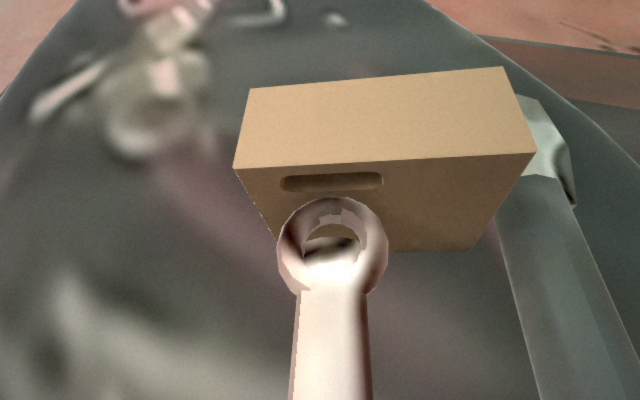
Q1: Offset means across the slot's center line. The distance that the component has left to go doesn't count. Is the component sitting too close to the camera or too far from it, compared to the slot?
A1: Too far
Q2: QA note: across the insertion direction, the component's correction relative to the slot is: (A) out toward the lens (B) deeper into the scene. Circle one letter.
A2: A
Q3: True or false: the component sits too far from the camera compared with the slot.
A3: True
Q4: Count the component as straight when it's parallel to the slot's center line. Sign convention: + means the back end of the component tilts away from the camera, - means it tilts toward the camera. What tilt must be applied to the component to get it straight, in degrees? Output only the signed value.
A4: +10
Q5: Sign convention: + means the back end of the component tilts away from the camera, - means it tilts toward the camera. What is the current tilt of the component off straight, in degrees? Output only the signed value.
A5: -10
